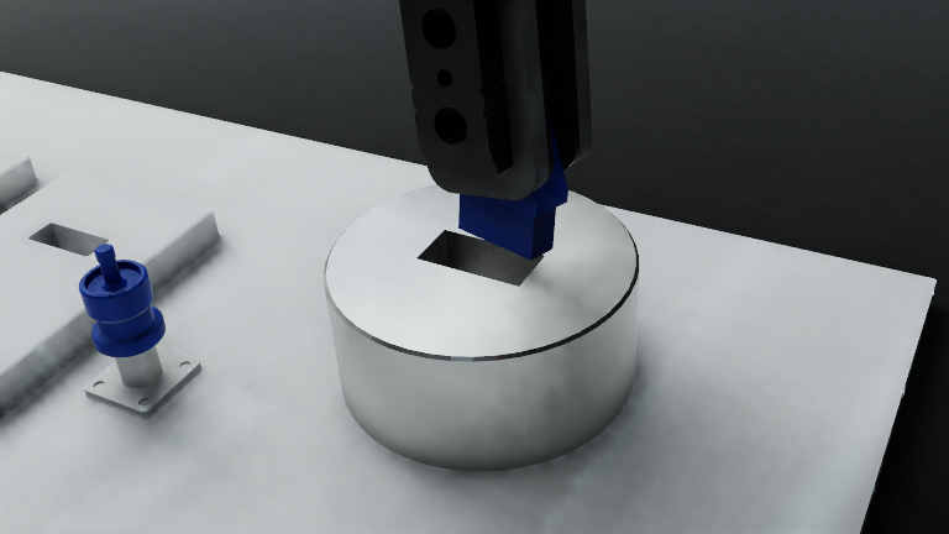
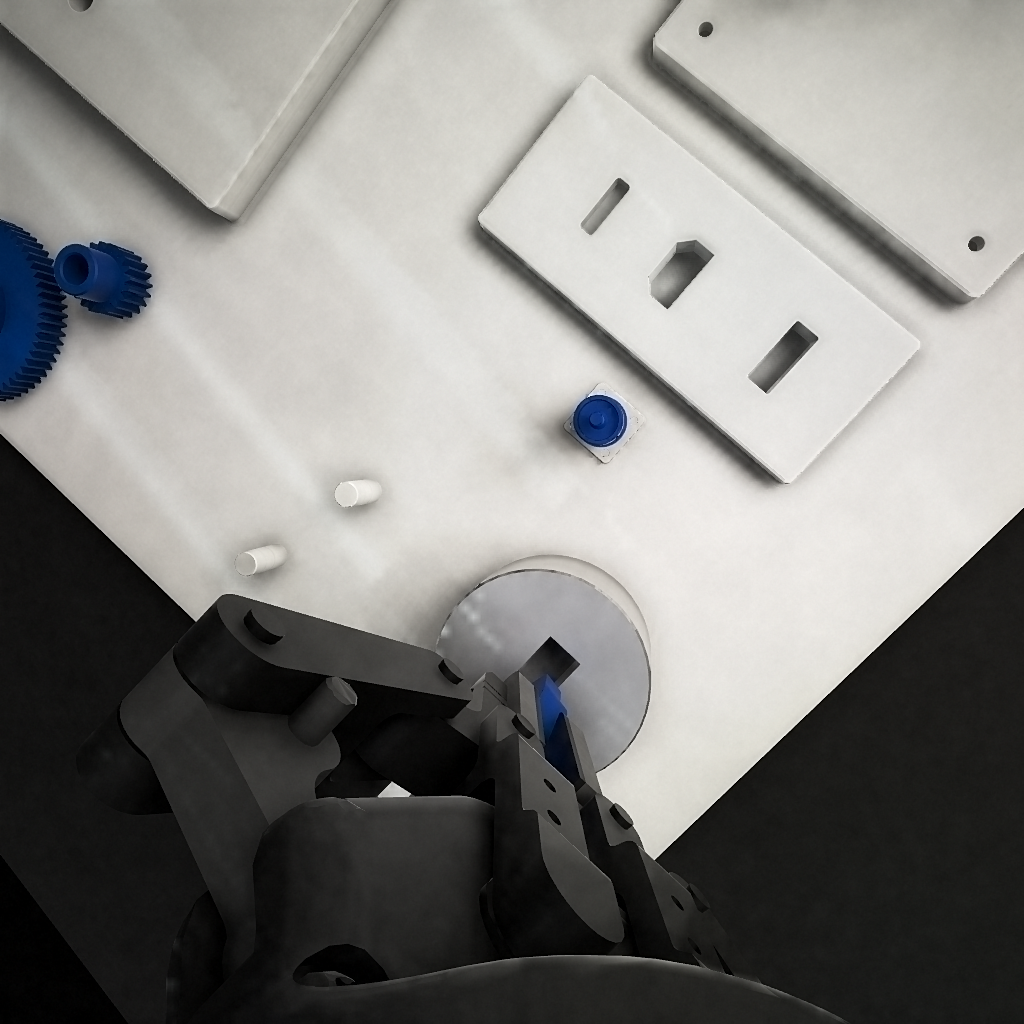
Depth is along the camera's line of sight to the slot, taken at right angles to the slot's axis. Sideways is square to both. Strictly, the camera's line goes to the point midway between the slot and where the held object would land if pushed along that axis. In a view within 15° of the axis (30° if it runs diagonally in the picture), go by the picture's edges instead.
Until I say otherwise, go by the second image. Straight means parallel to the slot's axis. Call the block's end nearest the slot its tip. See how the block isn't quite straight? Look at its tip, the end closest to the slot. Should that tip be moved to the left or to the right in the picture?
Right
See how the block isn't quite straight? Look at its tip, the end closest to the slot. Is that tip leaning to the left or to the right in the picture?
Left
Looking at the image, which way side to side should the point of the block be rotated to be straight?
Right
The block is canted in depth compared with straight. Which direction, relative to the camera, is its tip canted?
Toward the camera
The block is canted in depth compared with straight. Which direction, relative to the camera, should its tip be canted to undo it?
Away from the camera
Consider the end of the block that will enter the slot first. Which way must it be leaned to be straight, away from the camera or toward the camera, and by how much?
Away from the camera, 4°
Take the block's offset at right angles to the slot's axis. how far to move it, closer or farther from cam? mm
closer, 5.0 mm
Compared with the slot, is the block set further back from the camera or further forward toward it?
Further back
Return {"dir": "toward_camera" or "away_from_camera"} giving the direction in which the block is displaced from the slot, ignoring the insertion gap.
{"dir": "away_from_camera"}
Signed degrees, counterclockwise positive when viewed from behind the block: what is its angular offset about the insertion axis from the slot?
-13
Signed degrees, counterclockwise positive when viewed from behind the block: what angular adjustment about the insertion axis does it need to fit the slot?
+13
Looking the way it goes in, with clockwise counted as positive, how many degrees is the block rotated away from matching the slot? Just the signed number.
+13
